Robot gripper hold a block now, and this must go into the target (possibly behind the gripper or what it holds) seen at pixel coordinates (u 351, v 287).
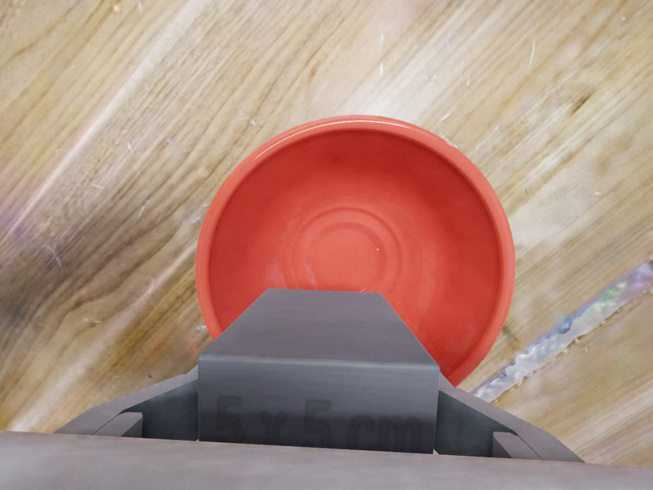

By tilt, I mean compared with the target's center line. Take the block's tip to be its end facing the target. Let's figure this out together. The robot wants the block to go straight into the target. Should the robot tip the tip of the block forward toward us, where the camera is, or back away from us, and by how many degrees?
Forward toward us, 5 degrees.

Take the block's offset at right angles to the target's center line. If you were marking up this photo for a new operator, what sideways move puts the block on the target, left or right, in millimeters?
Right, 16 mm

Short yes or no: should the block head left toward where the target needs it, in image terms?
No

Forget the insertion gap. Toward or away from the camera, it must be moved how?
Toward the camera

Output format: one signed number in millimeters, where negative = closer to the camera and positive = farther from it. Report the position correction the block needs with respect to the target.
-24

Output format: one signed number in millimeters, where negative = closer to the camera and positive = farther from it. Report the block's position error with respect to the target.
24
